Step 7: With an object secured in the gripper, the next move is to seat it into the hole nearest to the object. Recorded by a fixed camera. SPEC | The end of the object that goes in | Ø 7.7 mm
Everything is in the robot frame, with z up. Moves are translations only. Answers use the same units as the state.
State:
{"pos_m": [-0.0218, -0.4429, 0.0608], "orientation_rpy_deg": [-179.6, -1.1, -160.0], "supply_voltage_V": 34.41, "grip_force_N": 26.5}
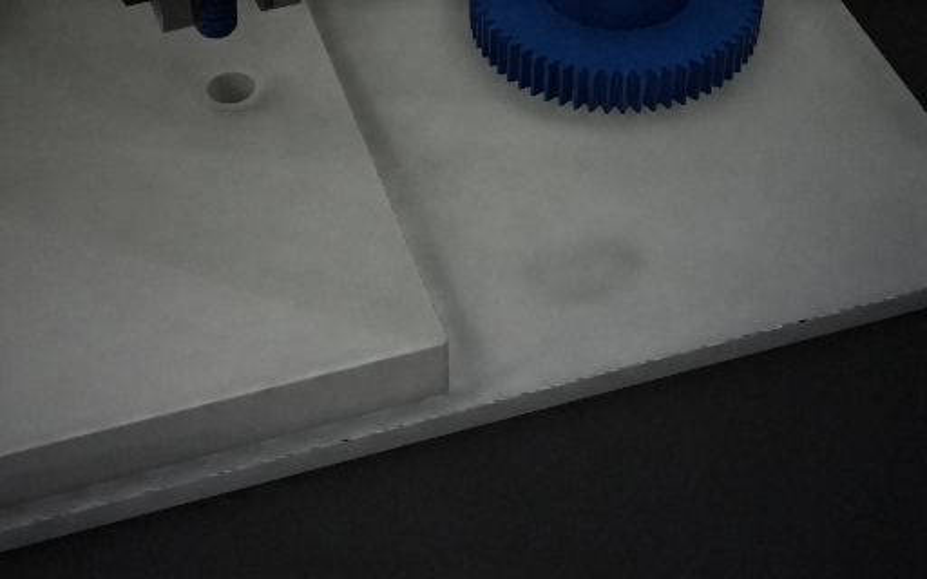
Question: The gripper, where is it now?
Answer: [-0.0218, -0.4429, 0.0608]
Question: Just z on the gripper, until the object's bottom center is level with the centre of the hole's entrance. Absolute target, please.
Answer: [-0.0218, -0.4429, 0.0406]
